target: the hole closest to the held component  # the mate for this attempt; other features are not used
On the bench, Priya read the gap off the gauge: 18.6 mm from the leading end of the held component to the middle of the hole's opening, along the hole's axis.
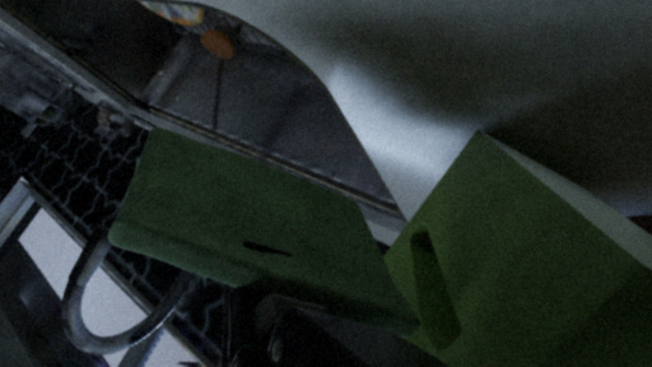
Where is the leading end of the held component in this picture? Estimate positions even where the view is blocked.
(378, 259)

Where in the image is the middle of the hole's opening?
(426, 277)

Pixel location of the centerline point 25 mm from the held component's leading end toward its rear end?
(327, 242)

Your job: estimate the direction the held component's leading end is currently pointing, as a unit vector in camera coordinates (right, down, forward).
[0.89, 0.36, 0.26]

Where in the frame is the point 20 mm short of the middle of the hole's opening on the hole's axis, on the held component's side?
(383, 251)

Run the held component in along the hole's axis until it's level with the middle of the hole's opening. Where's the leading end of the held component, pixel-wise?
(417, 283)

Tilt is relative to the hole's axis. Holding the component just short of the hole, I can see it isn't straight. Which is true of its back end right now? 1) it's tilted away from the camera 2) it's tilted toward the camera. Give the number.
2

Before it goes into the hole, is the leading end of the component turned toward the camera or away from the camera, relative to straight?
away

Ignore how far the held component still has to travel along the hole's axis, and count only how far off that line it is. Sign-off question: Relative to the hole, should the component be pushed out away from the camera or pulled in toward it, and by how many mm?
In toward the camera, 5.4 mm

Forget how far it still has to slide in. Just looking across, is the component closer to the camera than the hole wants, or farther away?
farther away

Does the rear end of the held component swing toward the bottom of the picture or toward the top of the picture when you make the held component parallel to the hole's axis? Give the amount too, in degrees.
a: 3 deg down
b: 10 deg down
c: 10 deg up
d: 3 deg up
c

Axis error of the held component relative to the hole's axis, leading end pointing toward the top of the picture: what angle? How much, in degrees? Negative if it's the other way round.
10
